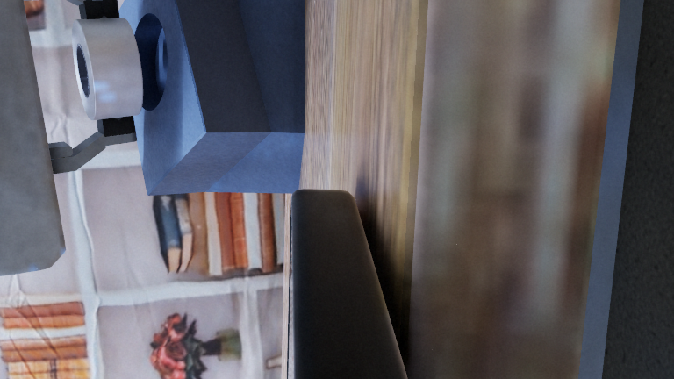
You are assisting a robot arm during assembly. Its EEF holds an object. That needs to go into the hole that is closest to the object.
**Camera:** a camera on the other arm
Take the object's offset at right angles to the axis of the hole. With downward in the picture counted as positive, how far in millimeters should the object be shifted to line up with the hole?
-3.2 mm
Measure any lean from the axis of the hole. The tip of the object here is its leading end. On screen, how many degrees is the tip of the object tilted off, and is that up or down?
8°, up
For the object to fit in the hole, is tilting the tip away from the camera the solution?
Yes
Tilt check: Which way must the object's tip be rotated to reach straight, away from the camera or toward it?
The tip must be rotated 7° away from the camera.
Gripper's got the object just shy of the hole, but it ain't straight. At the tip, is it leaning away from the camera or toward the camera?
Toward
